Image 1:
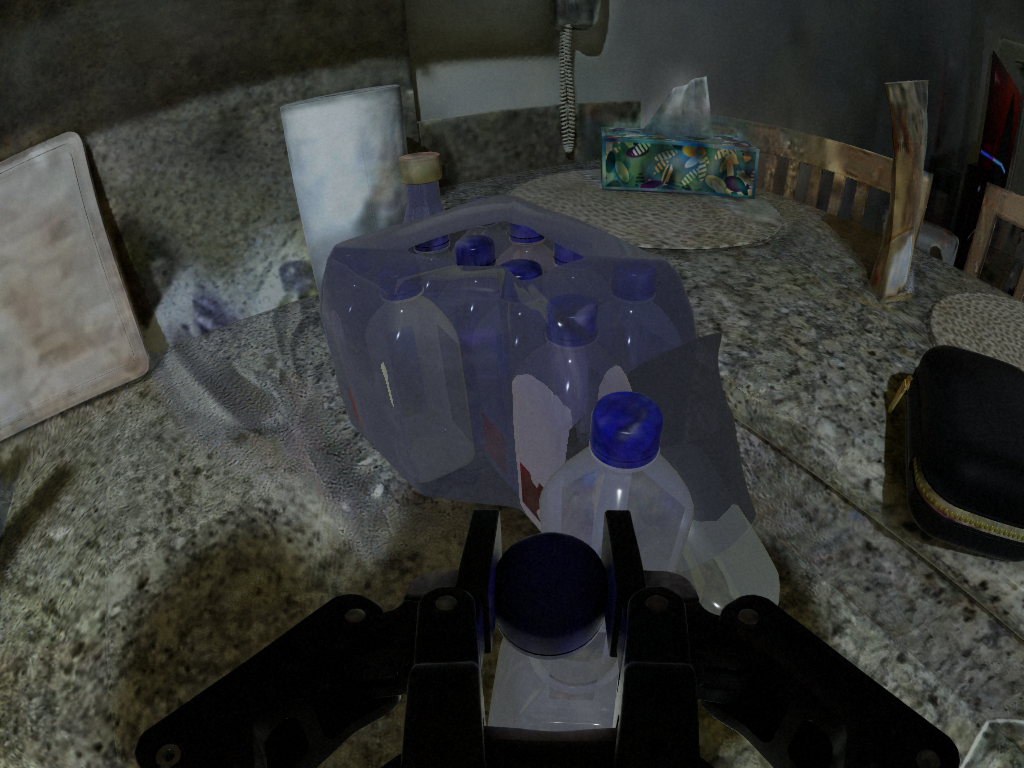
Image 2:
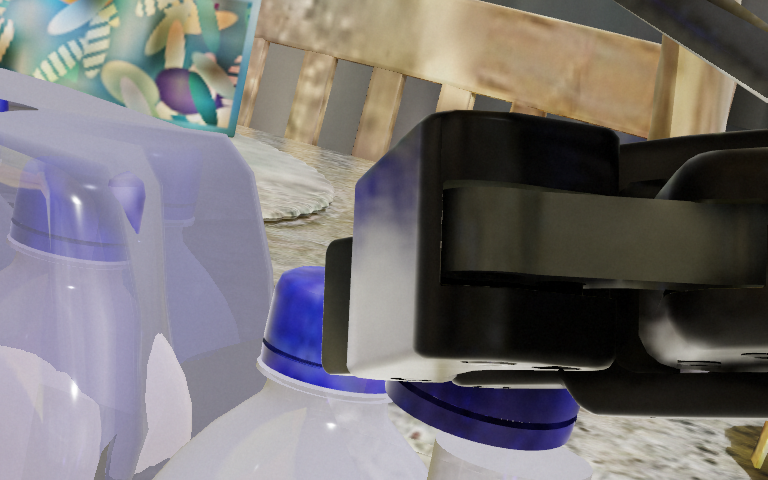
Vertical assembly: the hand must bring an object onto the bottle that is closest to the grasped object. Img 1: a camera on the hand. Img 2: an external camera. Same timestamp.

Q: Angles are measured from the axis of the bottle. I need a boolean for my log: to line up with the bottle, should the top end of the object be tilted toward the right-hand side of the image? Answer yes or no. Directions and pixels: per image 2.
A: no
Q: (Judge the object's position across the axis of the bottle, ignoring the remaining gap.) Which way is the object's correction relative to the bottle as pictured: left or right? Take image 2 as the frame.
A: Right
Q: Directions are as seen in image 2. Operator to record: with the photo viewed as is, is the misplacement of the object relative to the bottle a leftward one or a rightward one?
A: Leftward
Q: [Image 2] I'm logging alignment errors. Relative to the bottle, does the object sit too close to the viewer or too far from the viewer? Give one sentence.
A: It sits too close to the viewer.
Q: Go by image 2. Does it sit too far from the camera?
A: No.
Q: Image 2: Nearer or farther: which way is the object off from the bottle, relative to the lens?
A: Nearer
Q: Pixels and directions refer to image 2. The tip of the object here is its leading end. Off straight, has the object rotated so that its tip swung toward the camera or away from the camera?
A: Away from the camera
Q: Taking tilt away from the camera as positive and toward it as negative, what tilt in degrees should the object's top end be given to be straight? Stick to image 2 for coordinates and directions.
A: +5°
